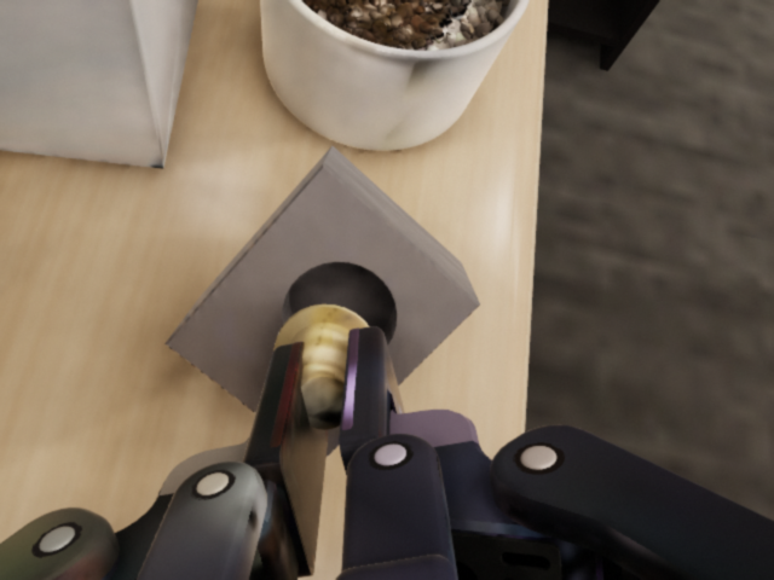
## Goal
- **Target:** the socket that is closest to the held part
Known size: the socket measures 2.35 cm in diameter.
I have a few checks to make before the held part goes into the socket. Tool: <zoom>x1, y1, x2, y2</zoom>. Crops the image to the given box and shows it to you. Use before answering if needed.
<zoom>140, 170, 460, 490</zoom>
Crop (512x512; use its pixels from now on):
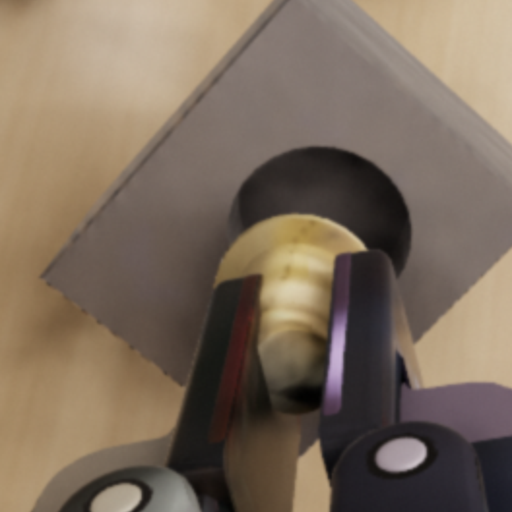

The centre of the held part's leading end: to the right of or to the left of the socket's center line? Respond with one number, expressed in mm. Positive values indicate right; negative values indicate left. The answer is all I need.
-1.6

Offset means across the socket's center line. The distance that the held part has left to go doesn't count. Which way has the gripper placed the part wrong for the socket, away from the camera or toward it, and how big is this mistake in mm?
Away from the camera, 6.7 mm.

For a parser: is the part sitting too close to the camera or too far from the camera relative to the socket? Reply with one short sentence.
It is too far from the camera.

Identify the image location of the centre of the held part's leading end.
(298, 292)

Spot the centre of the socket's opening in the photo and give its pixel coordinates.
(319, 234)

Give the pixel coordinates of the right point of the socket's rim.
(410, 247)

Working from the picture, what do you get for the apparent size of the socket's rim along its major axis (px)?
184 px

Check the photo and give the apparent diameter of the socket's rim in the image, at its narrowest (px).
171 px

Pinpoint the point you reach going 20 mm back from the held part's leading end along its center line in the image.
(286, 361)

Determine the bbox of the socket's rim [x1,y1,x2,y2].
[227, 147, 410, 318]

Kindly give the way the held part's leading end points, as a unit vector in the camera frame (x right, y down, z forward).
[-0.02, -0.29, 0.96]

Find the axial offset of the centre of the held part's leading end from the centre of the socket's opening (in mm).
3.9 mm

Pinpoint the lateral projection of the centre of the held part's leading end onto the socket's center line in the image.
(318, 245)

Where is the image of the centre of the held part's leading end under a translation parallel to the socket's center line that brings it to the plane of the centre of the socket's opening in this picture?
(300, 280)

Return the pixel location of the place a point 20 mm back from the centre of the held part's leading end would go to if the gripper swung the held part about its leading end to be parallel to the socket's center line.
(286, 365)
